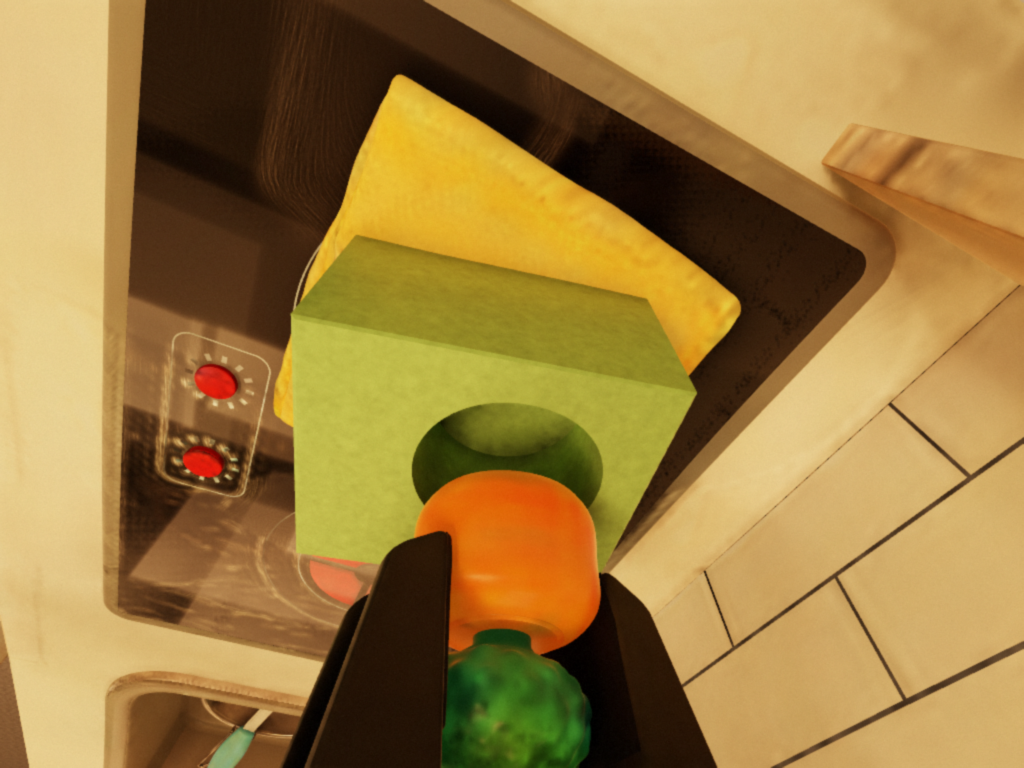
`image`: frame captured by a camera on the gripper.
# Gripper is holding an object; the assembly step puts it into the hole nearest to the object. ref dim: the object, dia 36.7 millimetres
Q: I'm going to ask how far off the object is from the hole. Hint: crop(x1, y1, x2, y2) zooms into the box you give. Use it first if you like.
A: crop(190, 168, 790, 768)
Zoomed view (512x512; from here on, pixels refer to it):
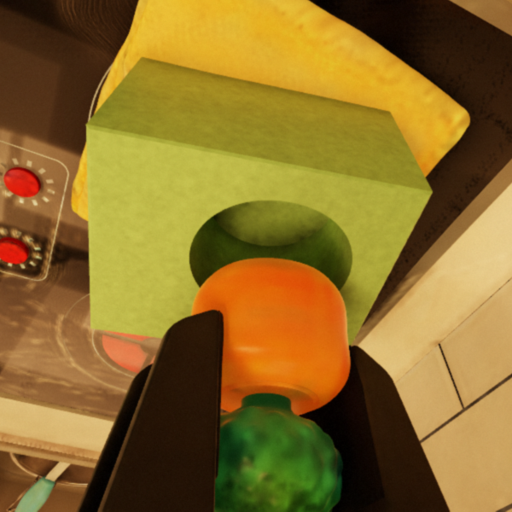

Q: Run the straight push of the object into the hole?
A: Not yet. Tilt the object's rear end 11 degrees to the near side, pivoting on its leading end. Move the object 7.0 mm to the near side. Then guide it straight in.

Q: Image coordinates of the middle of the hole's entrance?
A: (270, 264)

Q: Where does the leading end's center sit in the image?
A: (269, 294)

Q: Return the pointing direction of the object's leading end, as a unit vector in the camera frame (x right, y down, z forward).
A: [0.02, -0.71, 0.71]

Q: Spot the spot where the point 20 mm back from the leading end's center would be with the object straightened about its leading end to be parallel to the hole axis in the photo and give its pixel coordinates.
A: (268, 367)

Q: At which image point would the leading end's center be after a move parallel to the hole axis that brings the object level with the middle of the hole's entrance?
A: (269, 284)
